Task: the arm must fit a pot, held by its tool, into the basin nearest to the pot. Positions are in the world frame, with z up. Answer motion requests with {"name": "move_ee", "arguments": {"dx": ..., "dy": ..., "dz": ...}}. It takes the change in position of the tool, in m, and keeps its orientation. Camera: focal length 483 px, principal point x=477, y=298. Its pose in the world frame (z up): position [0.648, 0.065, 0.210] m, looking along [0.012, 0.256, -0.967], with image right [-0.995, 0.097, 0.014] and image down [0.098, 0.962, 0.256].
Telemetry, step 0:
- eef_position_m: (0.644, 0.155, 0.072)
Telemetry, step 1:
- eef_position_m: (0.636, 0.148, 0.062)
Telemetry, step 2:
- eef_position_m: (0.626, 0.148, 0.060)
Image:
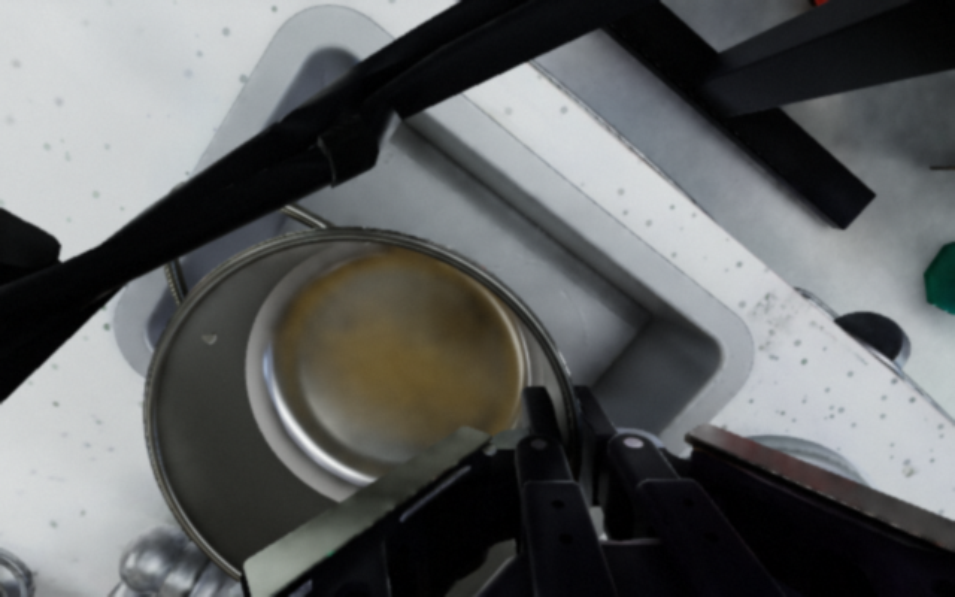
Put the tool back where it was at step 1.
{"name": "move_ee", "arguments": {"dx": 0.010, "dy": 0.000, "dz": 0.002}}

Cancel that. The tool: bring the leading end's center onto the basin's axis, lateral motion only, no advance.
{"name": "move_ee", "arguments": {"dx": -0.015, "dy": -0.001, "dz": 0.000}}

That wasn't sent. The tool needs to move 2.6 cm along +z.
{"name": "move_ee", "arguments": {"dx": 0.000, "dy": 0.000, "dz": 0.026}}
